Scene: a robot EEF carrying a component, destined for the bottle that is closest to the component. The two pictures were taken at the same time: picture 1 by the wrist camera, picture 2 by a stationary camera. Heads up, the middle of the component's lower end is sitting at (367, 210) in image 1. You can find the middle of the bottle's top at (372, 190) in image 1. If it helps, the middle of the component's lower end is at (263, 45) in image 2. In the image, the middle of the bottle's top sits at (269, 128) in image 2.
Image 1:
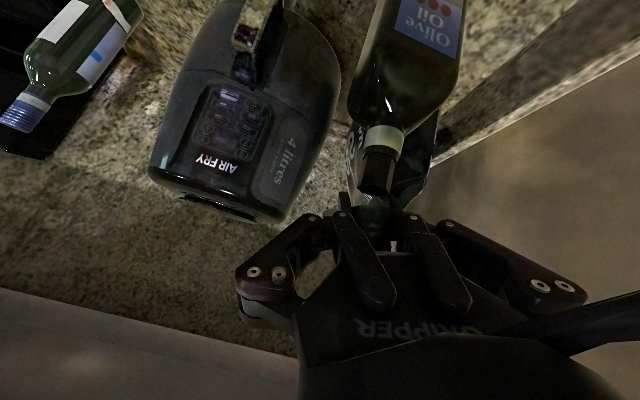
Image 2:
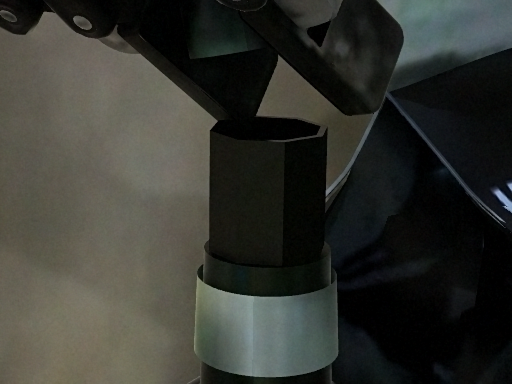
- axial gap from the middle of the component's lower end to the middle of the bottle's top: 18.1 mm
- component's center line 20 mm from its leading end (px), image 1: (368, 237)
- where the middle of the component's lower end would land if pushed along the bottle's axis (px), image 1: (372, 188)
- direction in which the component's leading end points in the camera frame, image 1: [0.05, -0.95, 0.32]
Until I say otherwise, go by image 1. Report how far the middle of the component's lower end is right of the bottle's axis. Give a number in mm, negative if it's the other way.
-0.3
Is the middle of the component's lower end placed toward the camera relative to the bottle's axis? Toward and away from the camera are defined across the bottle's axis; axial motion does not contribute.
yes
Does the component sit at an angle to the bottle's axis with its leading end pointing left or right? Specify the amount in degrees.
left, 13°
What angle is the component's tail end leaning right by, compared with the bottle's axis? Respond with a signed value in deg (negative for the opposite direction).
+13
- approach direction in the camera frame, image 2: [-0.01, 0.96, 0.27]
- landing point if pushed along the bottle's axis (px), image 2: (261, 131)
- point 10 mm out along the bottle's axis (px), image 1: (369, 202)
